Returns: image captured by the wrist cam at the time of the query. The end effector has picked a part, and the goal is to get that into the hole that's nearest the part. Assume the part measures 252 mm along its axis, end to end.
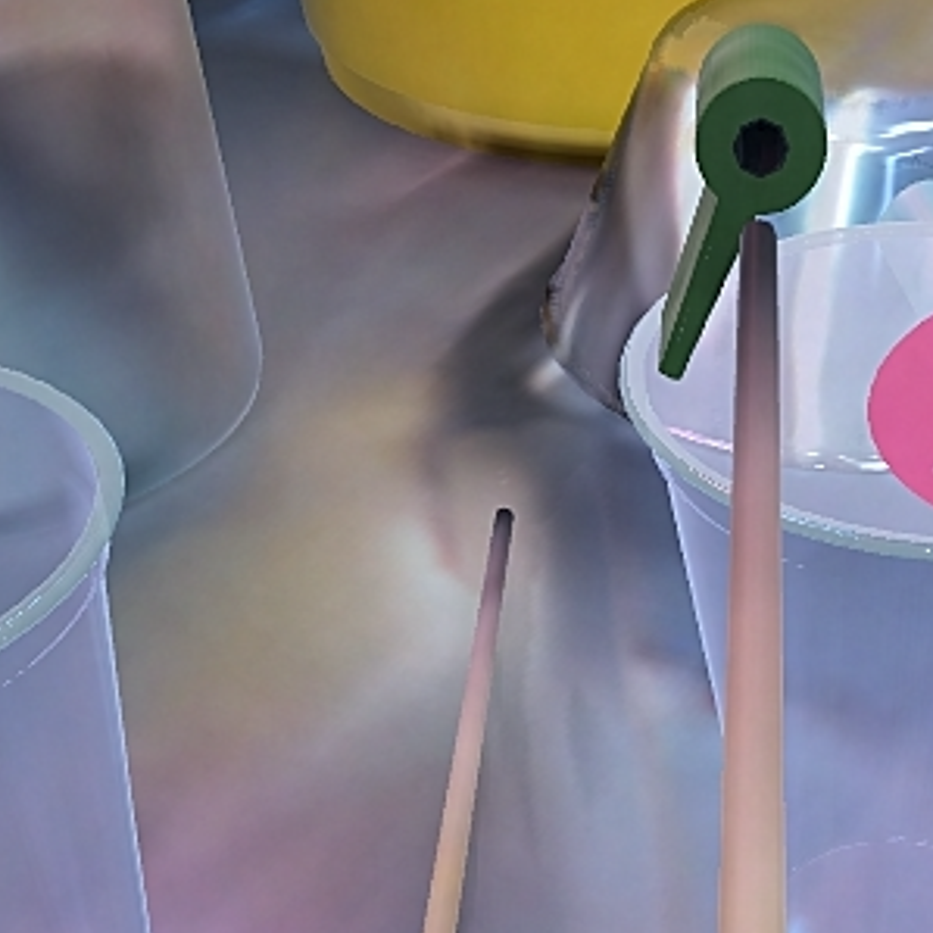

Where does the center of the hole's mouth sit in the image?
(761,148)
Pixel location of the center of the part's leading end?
(758,236)
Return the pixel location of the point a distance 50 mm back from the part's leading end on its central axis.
(756,475)
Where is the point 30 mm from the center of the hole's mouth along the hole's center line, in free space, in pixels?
(763,248)
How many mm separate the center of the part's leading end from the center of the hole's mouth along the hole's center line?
13.8 mm
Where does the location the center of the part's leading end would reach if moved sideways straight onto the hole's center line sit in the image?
(762,191)
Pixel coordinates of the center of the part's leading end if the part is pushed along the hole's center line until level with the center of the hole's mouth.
(757,192)
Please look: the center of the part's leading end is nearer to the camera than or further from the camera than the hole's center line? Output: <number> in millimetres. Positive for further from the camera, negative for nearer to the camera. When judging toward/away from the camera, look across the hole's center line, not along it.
5.5
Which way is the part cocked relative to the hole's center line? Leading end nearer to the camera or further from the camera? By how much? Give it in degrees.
nearer, 5.2°
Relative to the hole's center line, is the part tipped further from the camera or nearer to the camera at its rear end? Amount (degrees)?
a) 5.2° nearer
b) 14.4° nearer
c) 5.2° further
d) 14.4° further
c
